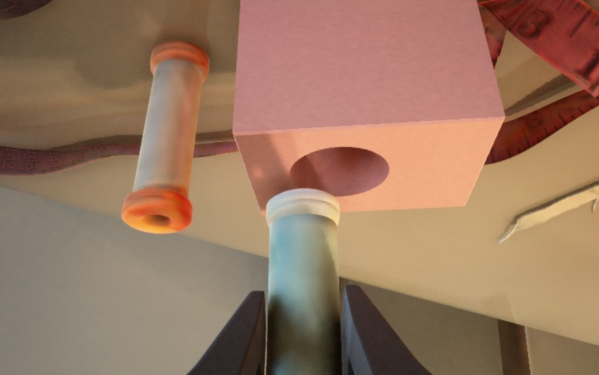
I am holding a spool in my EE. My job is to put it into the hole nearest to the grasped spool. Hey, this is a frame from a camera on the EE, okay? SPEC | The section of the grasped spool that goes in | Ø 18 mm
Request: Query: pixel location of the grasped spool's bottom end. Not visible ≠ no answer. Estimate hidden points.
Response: [302, 203]
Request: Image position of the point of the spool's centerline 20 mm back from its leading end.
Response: [303, 281]
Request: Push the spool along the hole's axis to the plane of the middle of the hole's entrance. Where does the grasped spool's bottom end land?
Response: [302, 193]
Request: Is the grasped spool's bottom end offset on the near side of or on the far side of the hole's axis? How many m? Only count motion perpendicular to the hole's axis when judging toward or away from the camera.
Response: 0.0091 m to the far side
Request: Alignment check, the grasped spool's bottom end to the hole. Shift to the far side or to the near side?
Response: near side
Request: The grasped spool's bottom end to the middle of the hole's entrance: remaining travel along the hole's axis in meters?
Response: 0.0028 m
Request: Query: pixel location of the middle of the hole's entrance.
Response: [339, 173]
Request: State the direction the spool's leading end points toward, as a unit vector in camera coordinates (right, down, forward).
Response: [0.00, -0.88, 0.47]
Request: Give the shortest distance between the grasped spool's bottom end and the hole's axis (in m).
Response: 0.0128
